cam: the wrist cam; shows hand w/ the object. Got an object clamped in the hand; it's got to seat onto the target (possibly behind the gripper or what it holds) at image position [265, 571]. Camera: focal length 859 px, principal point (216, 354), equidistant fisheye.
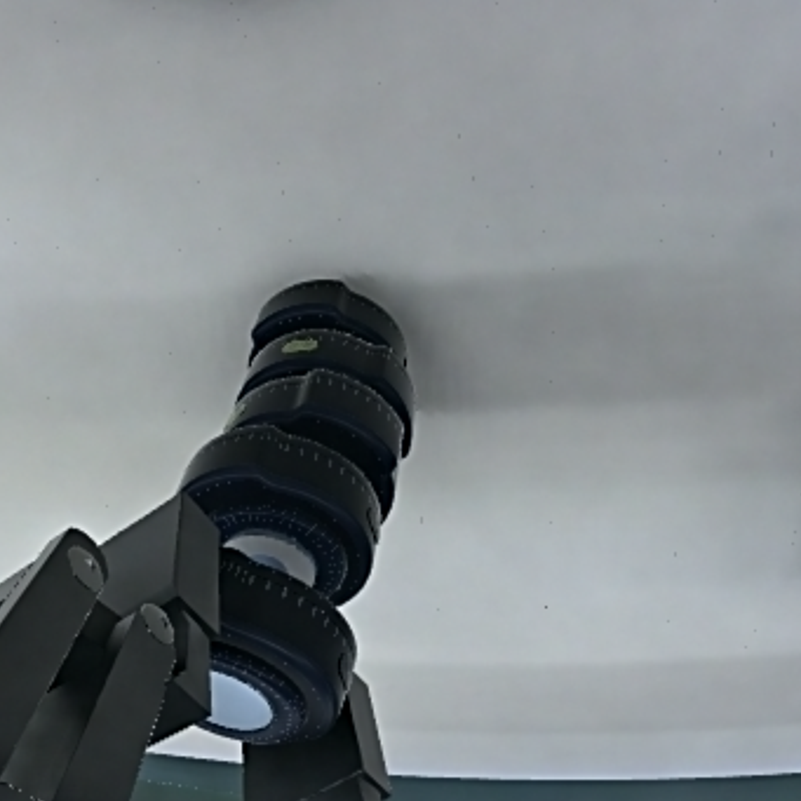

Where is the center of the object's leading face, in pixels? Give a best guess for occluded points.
(247, 622)
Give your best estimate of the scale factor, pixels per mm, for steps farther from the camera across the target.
4.5
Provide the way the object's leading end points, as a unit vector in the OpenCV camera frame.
[0.35, -0.58, 0.74]
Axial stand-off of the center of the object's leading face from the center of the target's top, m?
0.0107 m
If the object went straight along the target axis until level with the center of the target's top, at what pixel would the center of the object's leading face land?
(265, 564)
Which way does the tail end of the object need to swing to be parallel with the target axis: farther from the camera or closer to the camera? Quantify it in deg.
closer, 3.7°
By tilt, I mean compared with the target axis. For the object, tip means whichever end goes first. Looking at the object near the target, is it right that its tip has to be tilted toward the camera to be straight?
No
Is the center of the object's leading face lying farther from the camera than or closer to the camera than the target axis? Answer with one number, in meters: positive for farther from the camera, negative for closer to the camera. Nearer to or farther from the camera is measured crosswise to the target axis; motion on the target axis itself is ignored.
-0.0017
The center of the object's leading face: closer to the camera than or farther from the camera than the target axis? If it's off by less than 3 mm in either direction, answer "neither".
neither
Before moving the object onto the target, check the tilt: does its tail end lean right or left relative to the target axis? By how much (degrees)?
left, 4.2°
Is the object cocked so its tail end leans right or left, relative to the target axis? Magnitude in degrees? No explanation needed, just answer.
left, 4.2°
